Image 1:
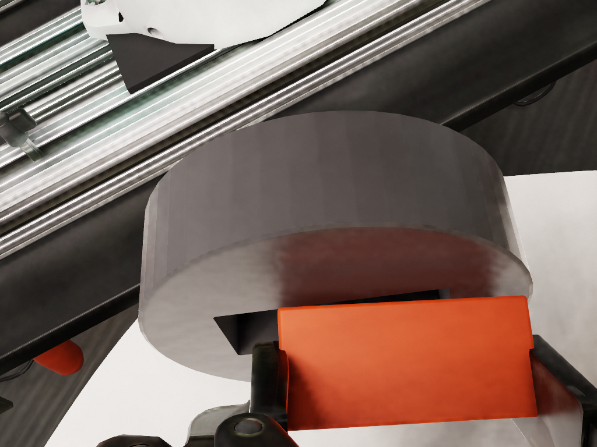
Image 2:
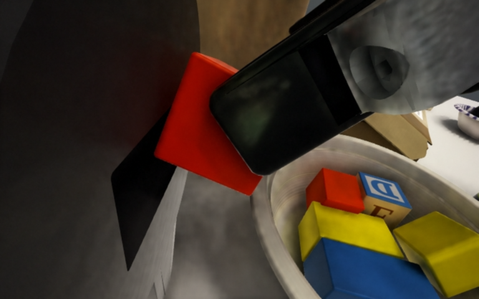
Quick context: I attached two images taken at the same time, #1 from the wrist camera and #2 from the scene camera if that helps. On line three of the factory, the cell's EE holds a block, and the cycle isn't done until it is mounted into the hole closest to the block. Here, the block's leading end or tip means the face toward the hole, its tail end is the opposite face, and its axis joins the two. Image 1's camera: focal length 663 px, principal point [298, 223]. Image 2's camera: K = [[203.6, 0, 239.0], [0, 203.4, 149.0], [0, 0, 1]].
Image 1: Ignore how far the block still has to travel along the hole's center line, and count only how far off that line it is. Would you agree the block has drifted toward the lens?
Yes
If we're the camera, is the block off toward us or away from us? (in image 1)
toward us
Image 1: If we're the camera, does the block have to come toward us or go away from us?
away from us
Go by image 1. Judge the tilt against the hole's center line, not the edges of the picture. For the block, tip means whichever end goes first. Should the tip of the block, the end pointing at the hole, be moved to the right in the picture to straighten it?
No
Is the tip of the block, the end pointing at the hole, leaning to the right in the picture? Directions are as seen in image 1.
Yes
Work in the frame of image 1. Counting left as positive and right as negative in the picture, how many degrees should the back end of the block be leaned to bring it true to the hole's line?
-2.6°
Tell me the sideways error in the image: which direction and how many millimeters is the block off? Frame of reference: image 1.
Right, 15.9 mm
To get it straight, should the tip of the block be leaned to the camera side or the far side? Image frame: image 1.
Lean it 15.8° to the far side.
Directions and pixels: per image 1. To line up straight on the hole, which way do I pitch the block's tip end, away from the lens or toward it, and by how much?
Away from the lens, 15.8°
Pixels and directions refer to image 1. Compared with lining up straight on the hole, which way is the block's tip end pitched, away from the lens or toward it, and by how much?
Toward the lens, 15.8°
